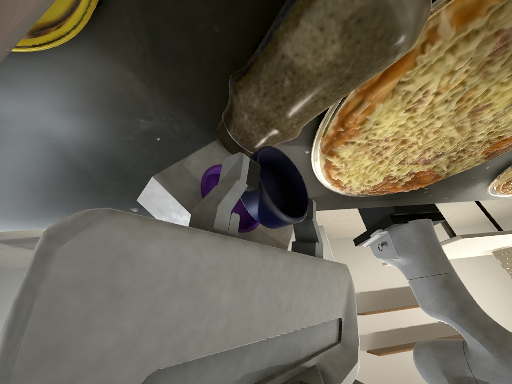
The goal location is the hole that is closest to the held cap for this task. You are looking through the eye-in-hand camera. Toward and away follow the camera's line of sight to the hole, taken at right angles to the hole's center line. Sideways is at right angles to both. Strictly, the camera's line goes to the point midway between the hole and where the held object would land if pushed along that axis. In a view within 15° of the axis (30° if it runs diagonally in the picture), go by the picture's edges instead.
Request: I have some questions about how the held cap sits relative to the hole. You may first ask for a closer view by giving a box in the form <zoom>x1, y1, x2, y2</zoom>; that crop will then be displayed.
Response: <zoom>160, 120, 340, 300</zoom>
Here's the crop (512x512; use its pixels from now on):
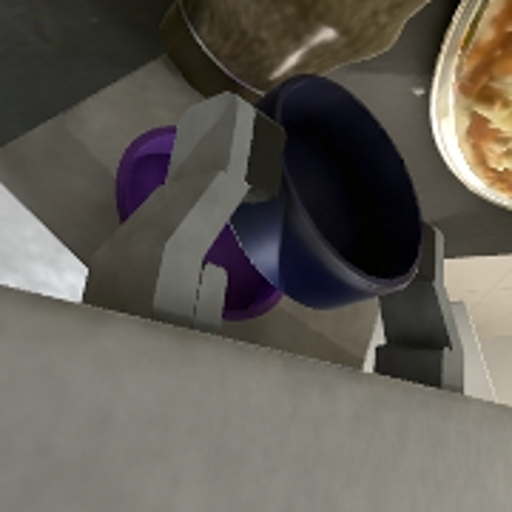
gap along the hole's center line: 33 mm
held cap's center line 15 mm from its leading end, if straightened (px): [339, 179]
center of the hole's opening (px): [214, 217]
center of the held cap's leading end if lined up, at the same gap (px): [284, 163]
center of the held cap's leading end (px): [297, 207]
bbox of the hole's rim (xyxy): [124, 133, 287, 310]

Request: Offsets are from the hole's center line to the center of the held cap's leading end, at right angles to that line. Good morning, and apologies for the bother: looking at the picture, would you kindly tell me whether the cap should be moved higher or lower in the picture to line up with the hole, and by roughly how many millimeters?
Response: Higher, by 12 mm
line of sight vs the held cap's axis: 54°

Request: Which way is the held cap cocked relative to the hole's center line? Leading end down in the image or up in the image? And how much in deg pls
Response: 5° up

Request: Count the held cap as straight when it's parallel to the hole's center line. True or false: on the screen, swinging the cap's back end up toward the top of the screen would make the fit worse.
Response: False
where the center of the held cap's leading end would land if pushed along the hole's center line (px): [222, 257]
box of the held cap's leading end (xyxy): [214, 113, 364, 310]

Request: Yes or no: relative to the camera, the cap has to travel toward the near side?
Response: No
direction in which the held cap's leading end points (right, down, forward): [-0.69, 0.38, 0.61]
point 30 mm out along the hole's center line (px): [278, 168]
